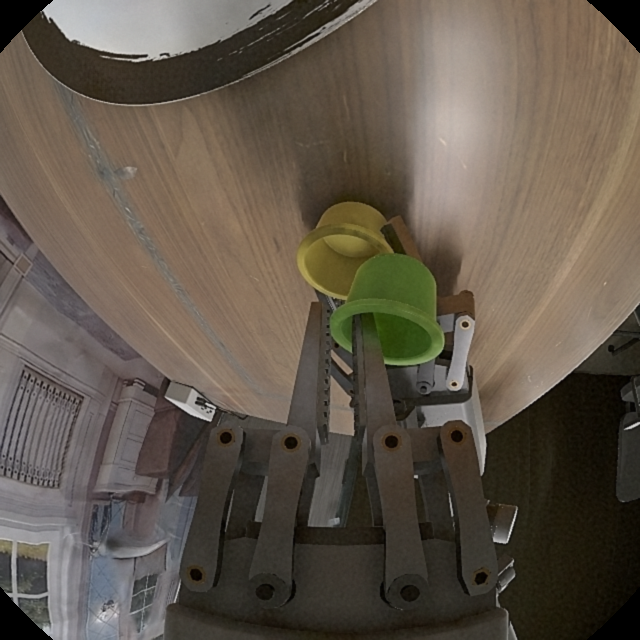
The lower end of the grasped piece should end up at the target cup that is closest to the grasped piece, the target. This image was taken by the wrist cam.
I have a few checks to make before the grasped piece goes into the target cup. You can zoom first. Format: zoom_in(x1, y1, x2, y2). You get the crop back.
zoom_in(250, 140, 540, 430)
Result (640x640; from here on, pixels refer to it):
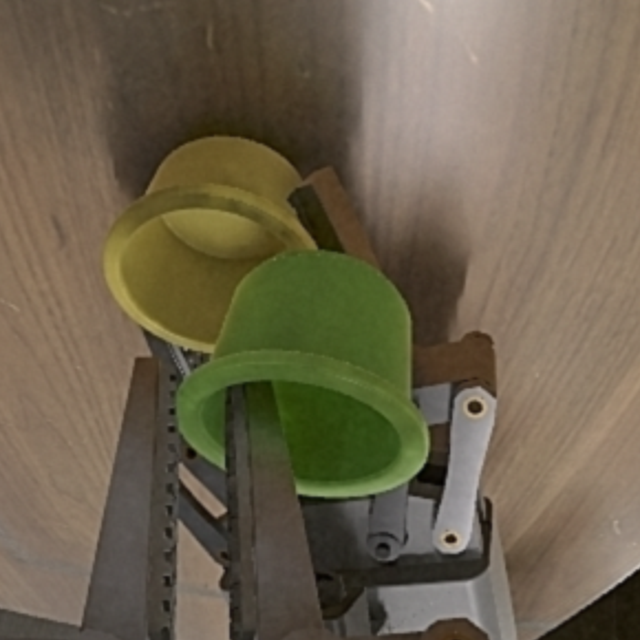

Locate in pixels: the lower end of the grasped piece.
[323, 307]

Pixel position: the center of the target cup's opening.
[210, 283]

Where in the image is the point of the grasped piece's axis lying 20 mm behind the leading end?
[310, 381]

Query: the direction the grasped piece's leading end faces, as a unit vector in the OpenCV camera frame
[0.28, -0.83, 0.48]

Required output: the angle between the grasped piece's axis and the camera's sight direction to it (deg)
49.7

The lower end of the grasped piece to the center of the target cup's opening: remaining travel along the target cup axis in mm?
9 mm

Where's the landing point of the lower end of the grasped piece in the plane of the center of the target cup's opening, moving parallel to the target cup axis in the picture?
[324, 279]

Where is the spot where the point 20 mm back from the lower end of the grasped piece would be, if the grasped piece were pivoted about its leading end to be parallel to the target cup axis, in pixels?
[318, 379]

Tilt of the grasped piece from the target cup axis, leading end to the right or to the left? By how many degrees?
4.5 degrees right

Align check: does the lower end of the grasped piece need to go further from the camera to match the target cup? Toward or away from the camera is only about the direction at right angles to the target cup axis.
Yes

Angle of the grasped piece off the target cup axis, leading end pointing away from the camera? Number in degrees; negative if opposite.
-3.9

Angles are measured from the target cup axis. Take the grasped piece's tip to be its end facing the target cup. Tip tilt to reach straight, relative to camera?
3.9° away from the camera.

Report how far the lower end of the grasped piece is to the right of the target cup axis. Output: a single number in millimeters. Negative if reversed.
+27

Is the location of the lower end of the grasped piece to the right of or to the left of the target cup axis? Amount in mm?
27 mm right
